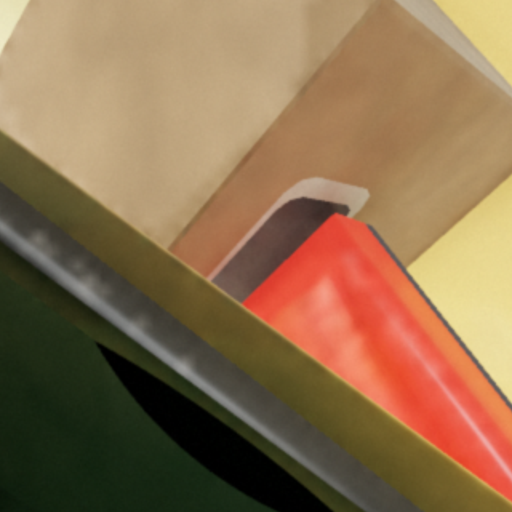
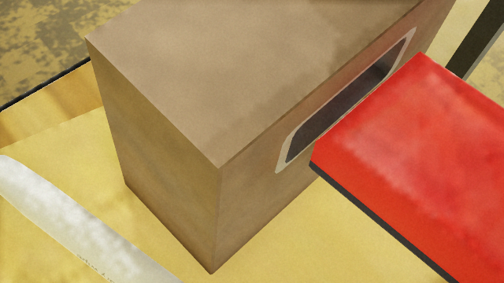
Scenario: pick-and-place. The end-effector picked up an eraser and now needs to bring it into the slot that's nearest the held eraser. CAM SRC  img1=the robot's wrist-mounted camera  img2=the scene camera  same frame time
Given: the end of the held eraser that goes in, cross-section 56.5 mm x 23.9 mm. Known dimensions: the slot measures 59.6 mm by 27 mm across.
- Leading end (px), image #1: (259, 308)
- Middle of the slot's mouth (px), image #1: (234, 297)
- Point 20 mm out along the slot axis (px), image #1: (284, 370)
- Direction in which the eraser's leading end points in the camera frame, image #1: [-0.52, -0.79, 0.34]
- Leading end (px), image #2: (363, 106)
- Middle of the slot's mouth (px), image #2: (346, 100)
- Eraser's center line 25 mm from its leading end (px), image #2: (420, 150)
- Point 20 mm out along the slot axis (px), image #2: (389, 137)
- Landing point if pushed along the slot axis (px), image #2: (351, 96)
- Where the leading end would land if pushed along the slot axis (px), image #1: (245, 288)
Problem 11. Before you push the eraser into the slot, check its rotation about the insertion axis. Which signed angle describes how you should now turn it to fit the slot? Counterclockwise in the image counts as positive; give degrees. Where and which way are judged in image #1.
+3°
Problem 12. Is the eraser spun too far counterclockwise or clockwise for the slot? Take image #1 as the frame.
Clockwise
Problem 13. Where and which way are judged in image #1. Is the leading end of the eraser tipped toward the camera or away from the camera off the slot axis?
Away
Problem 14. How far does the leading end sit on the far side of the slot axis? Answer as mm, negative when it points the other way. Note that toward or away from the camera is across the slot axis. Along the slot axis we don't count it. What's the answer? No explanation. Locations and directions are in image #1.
-0.6
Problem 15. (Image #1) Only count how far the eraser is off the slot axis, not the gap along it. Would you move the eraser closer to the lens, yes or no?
No
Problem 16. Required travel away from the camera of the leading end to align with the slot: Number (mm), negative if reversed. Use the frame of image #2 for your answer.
-2.5
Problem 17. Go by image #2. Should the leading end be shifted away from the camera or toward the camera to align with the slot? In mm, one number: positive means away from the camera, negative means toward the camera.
-2.5
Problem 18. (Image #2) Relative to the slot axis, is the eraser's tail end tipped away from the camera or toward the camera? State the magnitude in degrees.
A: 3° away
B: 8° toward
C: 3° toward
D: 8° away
C
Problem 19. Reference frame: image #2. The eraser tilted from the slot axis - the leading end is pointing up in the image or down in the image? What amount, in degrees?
Down, 4°
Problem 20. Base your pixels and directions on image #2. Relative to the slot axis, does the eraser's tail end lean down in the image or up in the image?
Up
